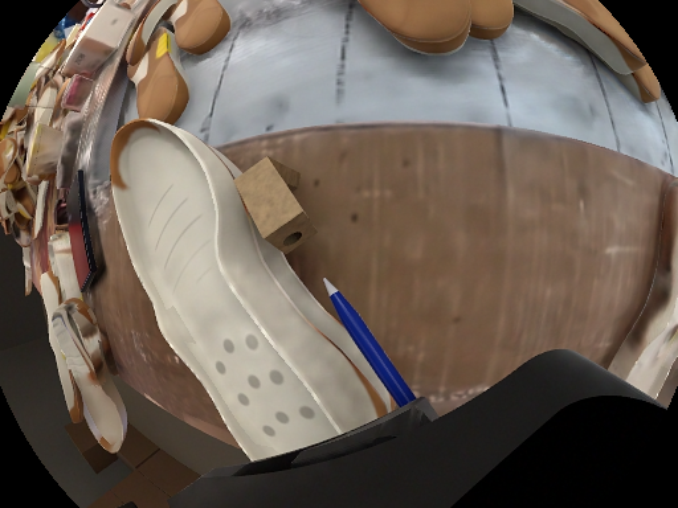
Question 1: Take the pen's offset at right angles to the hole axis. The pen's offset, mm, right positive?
3 mm

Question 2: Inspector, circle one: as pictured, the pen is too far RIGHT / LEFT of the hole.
Right
